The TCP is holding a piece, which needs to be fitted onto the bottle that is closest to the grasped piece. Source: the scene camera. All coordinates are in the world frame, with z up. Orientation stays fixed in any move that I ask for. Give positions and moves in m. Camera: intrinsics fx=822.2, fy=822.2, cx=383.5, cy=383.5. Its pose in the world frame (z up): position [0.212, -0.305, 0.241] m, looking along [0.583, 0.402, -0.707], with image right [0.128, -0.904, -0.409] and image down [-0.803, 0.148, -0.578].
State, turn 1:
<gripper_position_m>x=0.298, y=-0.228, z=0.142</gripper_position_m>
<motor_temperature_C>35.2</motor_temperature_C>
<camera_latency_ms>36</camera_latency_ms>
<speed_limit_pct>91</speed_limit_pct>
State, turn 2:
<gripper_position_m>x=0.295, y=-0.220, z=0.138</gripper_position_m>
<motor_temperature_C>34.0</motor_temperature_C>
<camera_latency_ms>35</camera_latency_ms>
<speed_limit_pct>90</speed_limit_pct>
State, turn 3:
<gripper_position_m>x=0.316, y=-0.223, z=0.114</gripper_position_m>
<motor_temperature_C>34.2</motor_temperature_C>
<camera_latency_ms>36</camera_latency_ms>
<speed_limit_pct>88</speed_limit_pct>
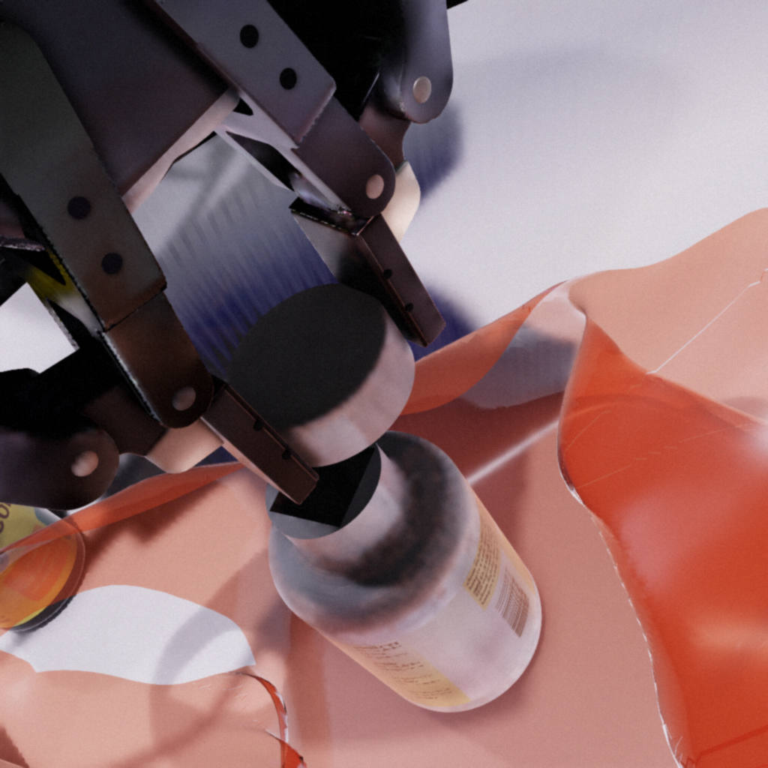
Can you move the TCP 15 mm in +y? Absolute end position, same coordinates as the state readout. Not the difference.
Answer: x=0.316, y=-0.208, z=0.114

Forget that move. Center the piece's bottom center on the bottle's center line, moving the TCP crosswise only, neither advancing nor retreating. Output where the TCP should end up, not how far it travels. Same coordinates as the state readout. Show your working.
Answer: Now at x=0.316, y=-0.223, z=0.114
Move by x=-0.011, y=0.011, z=0.000
x: 0.316 - 0.011 = 0.305
y: -0.223 + 0.011 = -0.212
z: 0.114 + 0.000 = 0.114
So: x=0.305, y=-0.212, z=0.114

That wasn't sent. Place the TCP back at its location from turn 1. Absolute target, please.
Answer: x=0.298, y=-0.228, z=0.142
